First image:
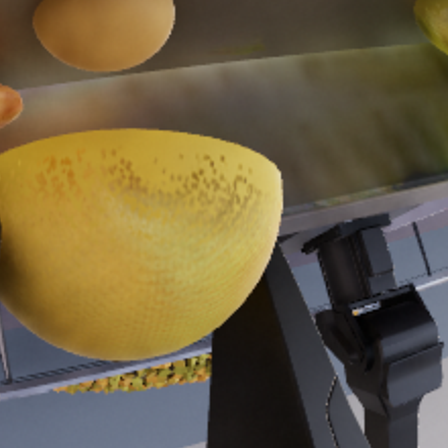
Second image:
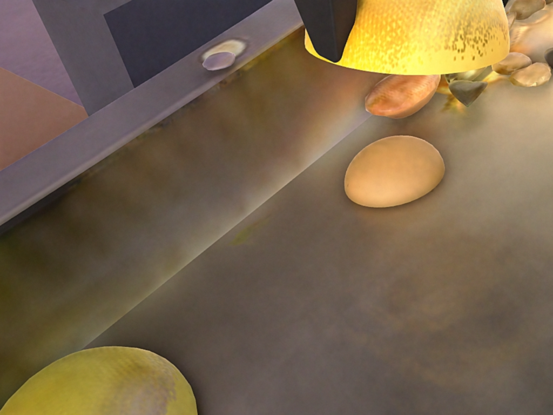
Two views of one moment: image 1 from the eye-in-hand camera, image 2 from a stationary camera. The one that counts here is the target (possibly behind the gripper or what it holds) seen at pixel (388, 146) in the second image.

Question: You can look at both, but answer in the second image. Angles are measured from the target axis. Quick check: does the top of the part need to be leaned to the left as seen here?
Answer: Yes.

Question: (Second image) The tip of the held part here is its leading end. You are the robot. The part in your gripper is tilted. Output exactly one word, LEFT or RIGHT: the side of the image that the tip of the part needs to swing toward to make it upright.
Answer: RIGHT

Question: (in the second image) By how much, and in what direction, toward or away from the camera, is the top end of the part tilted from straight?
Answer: 11° away from the camera

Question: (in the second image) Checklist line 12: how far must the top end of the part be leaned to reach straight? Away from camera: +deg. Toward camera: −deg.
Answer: -11°

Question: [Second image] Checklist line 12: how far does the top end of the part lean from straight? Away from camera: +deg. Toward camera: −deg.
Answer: 11°

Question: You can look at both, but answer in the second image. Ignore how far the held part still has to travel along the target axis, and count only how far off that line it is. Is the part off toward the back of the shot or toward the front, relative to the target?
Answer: Toward the back

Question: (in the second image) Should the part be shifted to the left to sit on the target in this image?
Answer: Yes

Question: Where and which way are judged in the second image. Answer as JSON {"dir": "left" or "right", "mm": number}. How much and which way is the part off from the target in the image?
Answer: {"dir": "right", "mm": 8.2}
